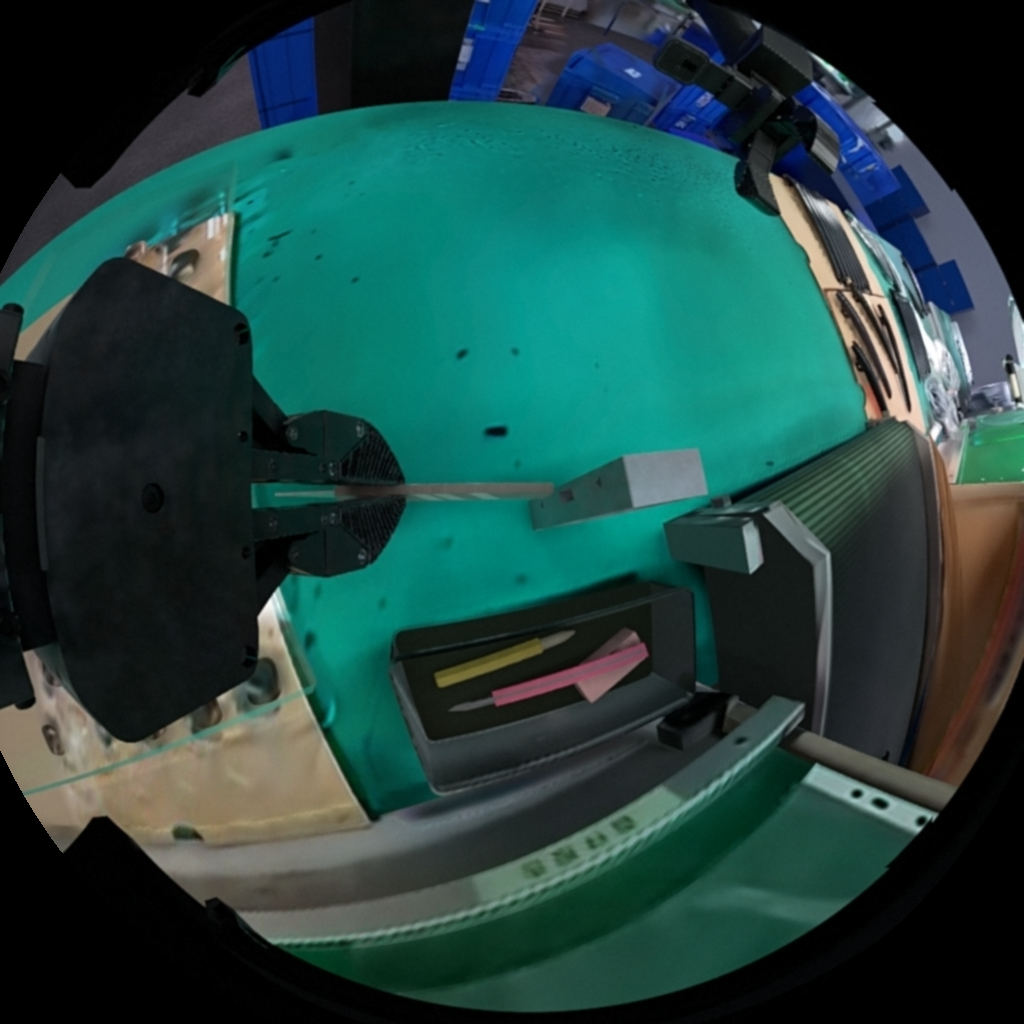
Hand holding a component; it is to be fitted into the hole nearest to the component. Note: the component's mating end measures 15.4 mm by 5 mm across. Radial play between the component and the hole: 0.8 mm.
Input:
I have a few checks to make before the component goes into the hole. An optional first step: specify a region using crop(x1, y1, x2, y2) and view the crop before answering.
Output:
crop(450, 400, 610, 560)
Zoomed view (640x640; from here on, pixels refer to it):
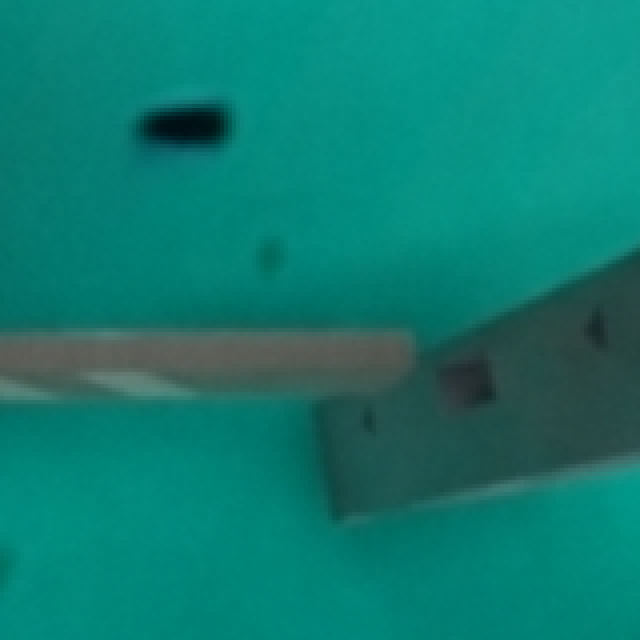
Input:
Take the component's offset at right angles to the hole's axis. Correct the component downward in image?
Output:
Yes
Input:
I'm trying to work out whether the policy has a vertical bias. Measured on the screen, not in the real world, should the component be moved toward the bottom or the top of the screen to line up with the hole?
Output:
Bottom
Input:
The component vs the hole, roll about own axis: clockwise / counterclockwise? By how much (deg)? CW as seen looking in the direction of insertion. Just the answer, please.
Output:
Counterclockwise, 4°
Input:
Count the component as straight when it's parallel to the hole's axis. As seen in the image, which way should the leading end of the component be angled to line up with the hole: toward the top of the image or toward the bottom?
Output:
top
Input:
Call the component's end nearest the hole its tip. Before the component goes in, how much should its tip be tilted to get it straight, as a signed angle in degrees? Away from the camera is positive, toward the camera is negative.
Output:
+6°
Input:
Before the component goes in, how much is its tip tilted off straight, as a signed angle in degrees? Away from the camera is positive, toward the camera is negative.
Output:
-6°
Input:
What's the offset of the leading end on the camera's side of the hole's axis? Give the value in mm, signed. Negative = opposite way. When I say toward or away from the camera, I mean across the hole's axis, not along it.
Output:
-7.2
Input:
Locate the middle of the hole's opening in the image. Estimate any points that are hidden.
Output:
[464, 383]
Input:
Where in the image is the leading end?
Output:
[401, 362]
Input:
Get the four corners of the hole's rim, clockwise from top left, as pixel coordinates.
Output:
[434, 368], [486, 346], [496, 399], [443, 418]
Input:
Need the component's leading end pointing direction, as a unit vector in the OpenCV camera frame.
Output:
[0.98, -0.02, 0.17]
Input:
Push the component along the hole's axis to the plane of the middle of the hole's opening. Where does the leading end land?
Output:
[437, 357]
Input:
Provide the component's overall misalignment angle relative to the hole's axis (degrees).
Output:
10°
